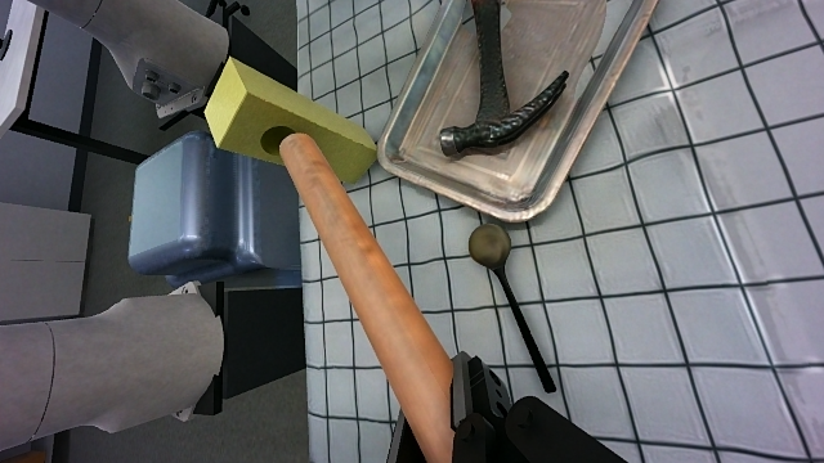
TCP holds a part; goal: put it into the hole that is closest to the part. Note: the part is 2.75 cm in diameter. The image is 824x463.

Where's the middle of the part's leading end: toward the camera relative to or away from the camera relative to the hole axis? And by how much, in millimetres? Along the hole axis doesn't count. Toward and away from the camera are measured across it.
Toward, 4.4 mm

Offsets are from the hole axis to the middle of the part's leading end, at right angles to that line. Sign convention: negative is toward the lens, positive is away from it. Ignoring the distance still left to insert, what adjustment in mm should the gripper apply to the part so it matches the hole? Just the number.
4.4

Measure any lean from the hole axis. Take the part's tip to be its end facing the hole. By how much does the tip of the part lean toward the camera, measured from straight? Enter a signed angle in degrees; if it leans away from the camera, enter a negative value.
-9.3°

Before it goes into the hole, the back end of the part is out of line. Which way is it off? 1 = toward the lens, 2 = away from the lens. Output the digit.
1
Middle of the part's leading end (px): [298, 148]
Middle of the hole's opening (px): [280, 141]
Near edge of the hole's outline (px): [272, 127]
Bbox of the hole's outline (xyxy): [260, 126, 298, 155]
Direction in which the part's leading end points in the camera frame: [-0.51, -0.69, 0.51]
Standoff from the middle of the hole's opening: 19.0 mm
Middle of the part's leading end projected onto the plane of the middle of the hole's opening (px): [289, 133]
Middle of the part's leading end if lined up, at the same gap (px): [288, 157]
